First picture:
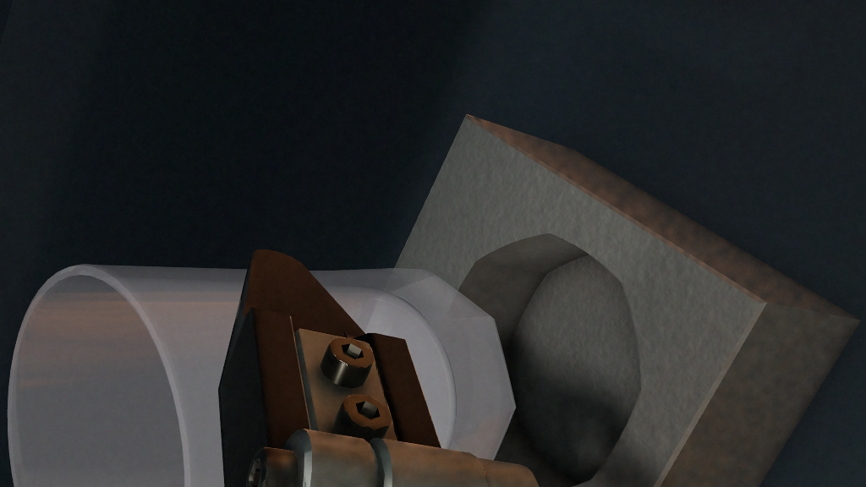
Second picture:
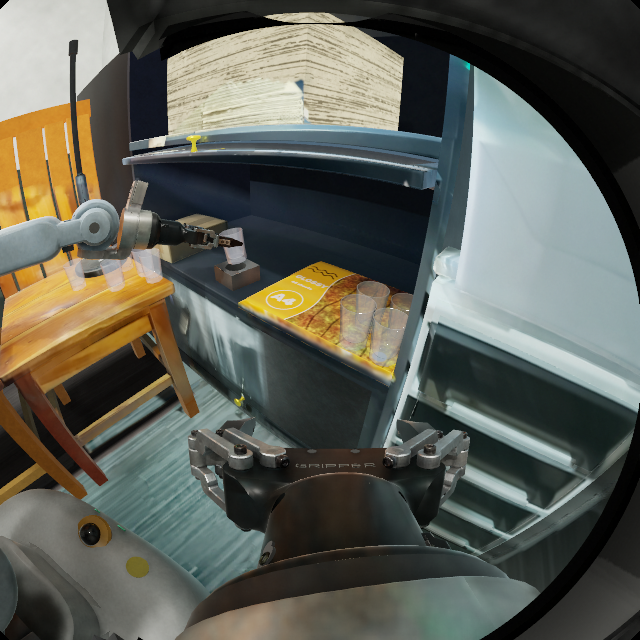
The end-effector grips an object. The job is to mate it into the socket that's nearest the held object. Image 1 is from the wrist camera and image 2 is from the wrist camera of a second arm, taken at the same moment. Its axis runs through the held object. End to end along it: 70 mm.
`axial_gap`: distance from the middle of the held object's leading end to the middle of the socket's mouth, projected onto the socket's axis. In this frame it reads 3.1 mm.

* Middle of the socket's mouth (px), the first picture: x=529, y=362
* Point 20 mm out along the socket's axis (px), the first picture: x=452, y=357
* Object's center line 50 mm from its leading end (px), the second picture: x=232, y=240
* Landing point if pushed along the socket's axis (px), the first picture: x=444, y=383
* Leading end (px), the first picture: x=433, y=383
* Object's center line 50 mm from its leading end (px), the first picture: x=208, y=426
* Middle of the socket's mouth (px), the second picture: x=235, y=266
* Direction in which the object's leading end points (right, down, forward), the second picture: [0.11, 0.82, 0.56]
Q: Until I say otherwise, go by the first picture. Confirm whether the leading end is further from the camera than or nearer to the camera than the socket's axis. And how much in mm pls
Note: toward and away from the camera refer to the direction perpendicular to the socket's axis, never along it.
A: Further, 20 mm
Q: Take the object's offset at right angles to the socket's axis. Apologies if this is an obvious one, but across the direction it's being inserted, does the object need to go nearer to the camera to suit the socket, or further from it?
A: nearer
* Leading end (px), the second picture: x=237, y=261
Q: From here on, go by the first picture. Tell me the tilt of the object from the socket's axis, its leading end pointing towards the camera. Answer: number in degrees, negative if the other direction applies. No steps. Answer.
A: -1
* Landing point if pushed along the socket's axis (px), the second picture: x=237, y=262
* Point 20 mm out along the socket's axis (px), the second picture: x=235, y=257
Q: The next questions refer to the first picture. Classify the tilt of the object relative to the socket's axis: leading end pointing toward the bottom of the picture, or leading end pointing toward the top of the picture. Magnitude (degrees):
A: Up, 9 degrees
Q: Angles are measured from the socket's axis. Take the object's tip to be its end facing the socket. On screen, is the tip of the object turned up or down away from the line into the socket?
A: up
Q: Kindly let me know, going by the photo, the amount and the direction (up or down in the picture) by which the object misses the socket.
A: Down, 5 mm
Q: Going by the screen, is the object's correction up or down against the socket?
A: The correction is up on the screen.
